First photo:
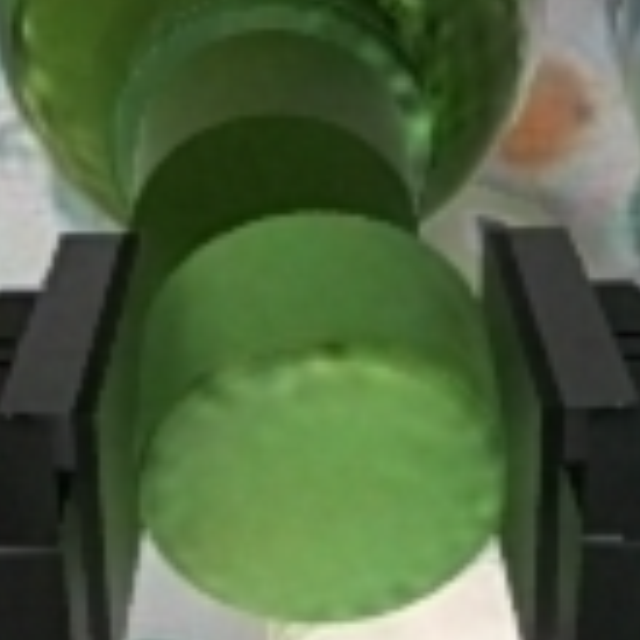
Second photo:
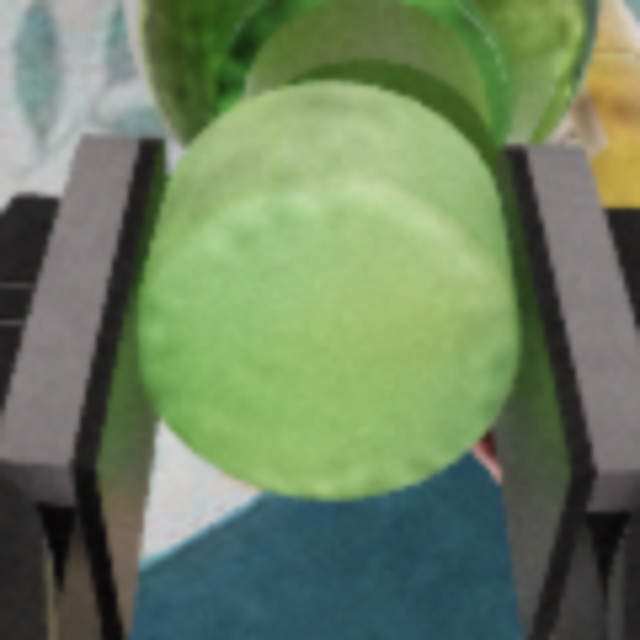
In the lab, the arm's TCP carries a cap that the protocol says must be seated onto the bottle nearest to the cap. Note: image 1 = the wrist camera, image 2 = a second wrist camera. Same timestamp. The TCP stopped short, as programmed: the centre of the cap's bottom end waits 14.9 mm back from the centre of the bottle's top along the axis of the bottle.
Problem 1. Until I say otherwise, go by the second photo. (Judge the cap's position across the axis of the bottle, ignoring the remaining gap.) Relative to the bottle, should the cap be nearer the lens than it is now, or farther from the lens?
Farther
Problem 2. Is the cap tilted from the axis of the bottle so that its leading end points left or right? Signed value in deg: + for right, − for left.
+1
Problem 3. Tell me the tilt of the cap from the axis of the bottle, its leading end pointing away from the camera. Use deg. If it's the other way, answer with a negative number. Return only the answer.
+1
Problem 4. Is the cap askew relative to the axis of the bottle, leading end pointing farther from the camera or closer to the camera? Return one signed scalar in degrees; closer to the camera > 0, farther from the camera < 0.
-1
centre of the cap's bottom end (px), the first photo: [314, 359]
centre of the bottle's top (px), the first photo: [274, 242]
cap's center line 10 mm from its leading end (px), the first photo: [319, 433]
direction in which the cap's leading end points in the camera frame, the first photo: [-0.06, -0.42, 0.91]
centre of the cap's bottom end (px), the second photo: [331, 239]
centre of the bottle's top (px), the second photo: [365, 185]
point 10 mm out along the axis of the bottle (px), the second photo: [366, 237]
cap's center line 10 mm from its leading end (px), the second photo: [328, 302]
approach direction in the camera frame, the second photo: [-0.01, -0.34, 0.94]
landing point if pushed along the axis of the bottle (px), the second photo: [333, 160]
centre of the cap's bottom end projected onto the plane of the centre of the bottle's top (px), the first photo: [309, 265]
